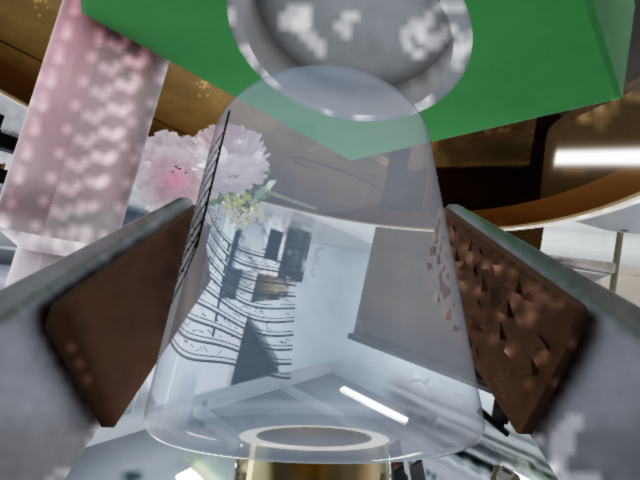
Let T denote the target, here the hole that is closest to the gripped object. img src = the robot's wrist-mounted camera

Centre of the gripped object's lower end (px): (321, 159)
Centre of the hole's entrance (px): (344, 59)
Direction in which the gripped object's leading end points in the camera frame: [0.02, -0.90, 0.44]
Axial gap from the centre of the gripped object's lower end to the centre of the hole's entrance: 35 mm
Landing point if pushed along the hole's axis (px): (344, 60)

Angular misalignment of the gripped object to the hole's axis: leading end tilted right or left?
Left

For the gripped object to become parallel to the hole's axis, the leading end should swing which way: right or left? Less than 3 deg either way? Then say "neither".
Right

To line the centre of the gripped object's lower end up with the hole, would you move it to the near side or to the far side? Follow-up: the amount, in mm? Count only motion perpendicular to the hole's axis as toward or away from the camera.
Near side, 1 mm

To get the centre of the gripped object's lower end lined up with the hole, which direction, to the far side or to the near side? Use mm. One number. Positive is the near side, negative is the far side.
+1

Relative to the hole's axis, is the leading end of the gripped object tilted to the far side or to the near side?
Far side

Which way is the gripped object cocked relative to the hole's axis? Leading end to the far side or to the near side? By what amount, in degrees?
Far side, 22 deg
